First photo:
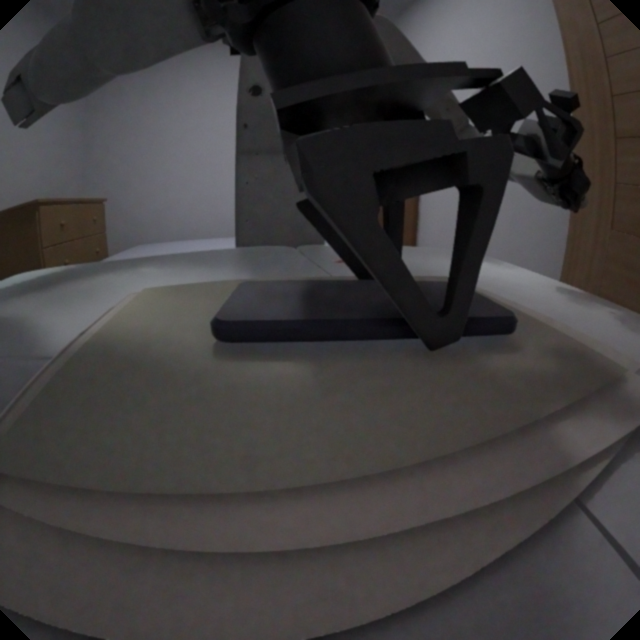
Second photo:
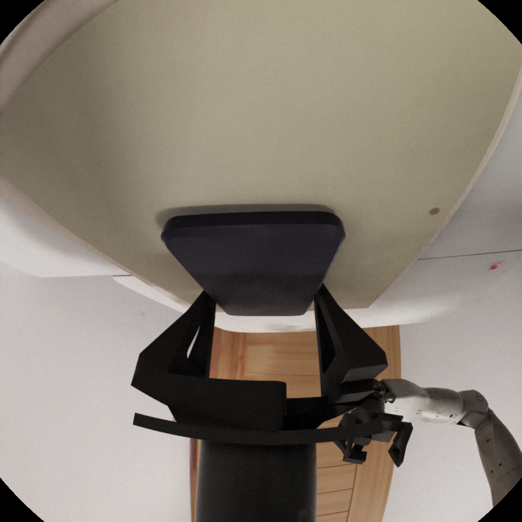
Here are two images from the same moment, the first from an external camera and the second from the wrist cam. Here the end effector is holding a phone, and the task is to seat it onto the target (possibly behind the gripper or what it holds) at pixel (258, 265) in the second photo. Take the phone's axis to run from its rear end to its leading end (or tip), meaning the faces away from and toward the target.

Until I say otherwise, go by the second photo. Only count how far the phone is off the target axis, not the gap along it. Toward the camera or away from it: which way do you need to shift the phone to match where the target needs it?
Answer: Toward

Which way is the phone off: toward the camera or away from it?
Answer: Away from the camera, 12.7 mm.

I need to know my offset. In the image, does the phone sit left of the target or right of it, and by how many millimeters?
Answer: Right of it, 2.0 mm

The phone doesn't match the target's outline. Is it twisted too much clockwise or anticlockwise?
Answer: clockwise

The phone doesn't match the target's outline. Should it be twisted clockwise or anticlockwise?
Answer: anticlockwise

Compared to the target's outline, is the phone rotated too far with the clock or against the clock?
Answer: with
